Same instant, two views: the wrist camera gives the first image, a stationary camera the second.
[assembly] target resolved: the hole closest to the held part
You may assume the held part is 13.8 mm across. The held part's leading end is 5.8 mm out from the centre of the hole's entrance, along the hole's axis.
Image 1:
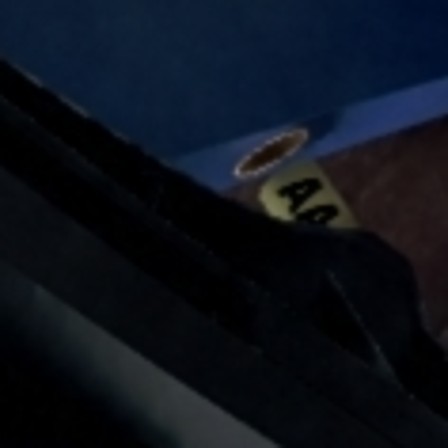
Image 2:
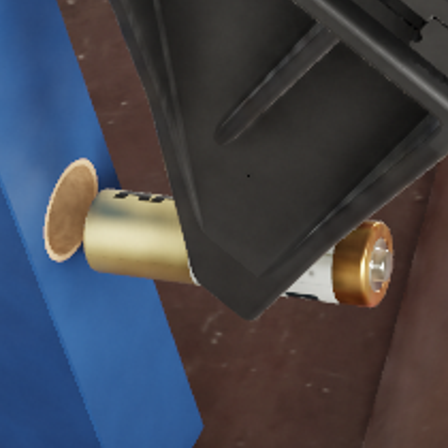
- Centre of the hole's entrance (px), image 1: (271, 153)
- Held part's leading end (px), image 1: (286, 178)
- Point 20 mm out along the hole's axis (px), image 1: (319, 235)
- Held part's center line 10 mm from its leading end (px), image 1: (311, 216)
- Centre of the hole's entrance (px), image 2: (71, 210)
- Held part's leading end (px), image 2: (99, 230)
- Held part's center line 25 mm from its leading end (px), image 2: (240, 247)
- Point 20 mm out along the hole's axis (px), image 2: (177, 241)
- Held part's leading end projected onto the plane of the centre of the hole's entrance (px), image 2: (69, 221)
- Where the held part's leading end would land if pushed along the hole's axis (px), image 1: (273, 155)
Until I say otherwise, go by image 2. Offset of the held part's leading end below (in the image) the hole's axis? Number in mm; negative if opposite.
+1.8
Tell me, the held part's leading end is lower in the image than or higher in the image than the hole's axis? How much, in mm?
1.8 mm lower
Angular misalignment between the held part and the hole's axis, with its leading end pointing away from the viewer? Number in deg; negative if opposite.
-1
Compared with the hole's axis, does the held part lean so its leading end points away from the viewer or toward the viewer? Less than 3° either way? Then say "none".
none
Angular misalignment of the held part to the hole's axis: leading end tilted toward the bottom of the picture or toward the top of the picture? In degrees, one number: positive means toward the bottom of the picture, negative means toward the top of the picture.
+9
